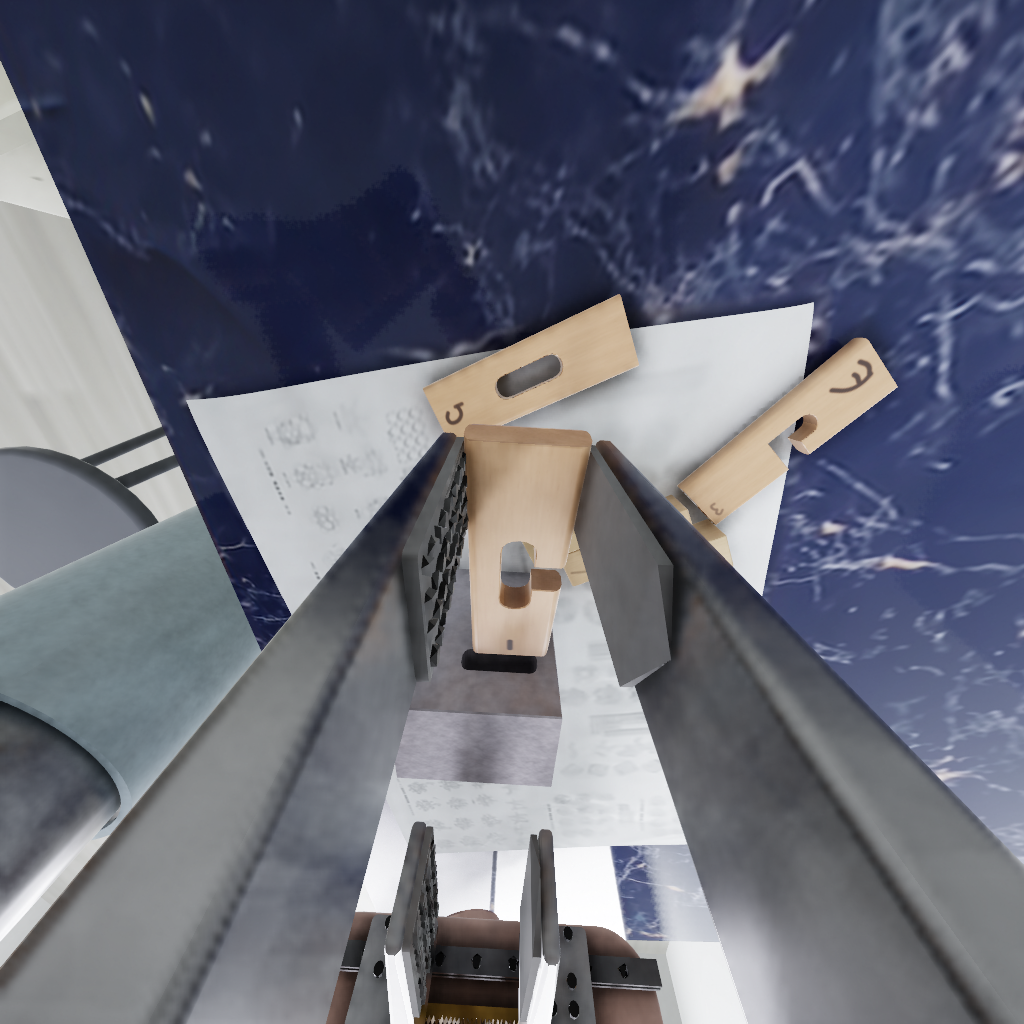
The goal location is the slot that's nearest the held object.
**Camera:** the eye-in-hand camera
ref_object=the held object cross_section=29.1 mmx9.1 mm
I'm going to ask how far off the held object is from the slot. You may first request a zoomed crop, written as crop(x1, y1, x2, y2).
crop(260, 340, 690, 770)
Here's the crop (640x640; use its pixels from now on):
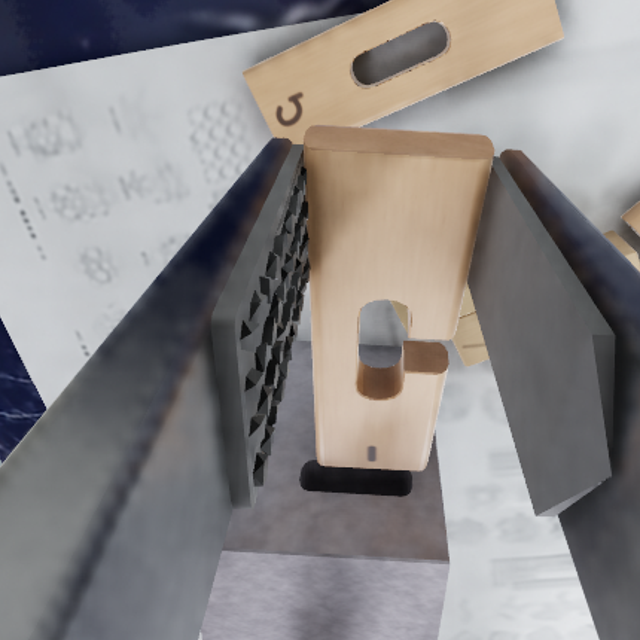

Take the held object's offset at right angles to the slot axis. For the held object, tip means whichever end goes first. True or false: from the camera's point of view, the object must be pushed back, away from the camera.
True

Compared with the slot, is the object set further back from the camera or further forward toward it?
Further forward

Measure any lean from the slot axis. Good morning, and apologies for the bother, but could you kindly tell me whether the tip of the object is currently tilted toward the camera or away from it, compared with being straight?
Away

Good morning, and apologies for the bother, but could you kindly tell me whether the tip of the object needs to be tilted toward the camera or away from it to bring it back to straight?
Toward

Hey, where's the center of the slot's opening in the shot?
(356, 477)

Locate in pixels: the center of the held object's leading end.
(372, 453)

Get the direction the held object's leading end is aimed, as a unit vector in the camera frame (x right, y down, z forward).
[-0.05, 0.77, 0.63]

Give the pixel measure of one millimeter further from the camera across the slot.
2.9

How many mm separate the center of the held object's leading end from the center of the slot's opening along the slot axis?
11.2 mm

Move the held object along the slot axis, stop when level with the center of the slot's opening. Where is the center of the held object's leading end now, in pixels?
(370, 484)

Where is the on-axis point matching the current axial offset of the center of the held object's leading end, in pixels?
(357, 446)
